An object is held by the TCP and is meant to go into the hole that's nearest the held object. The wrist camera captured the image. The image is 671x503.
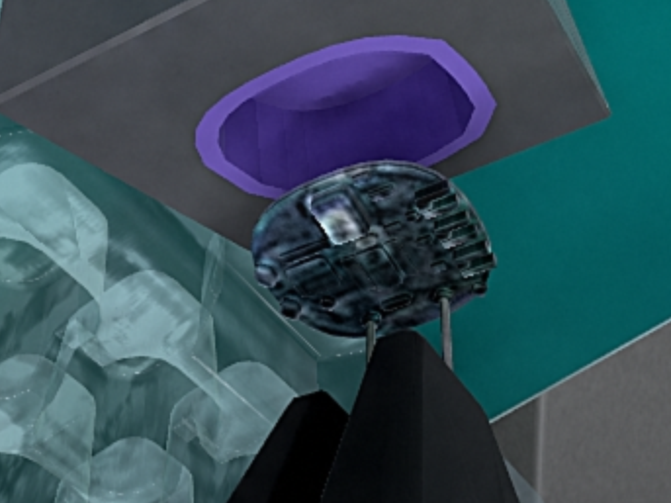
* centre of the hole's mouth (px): [347, 128]
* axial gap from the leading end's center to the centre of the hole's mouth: 15.3 mm
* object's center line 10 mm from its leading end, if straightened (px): [387, 348]
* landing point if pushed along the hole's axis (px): [351, 125]
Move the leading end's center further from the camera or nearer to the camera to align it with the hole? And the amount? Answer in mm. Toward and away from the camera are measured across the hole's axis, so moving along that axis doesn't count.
0.3 mm further
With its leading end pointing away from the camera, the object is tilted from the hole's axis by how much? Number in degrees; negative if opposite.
25
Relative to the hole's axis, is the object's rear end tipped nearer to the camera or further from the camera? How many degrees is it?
25° nearer
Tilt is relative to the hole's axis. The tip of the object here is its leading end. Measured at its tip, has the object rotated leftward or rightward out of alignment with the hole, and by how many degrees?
Rightward, 12°
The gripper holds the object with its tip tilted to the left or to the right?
The tip is tilted to the right.
